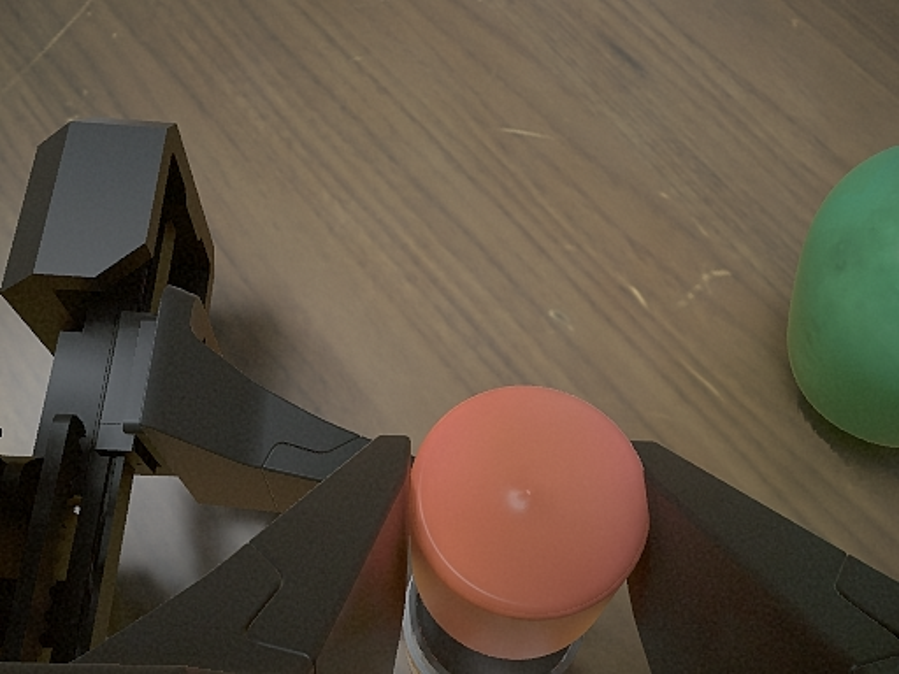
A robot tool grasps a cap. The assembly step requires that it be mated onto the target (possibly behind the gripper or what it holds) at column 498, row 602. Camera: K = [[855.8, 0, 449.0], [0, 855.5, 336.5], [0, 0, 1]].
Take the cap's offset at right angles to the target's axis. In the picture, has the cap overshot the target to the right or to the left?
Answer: It has overshot to the right.
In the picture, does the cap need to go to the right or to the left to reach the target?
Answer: It needs to go to the left.
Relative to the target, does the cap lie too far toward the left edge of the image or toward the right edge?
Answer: It lies too far toward the right edge.
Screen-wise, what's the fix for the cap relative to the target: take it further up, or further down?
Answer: Take it further down on the screen.
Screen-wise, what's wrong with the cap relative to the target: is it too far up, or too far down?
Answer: It's too far up on the screen.
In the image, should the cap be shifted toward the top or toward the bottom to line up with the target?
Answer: Toward the bottom
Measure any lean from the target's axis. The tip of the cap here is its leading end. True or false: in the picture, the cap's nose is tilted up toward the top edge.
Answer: False
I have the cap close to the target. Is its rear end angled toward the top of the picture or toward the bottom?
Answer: Top
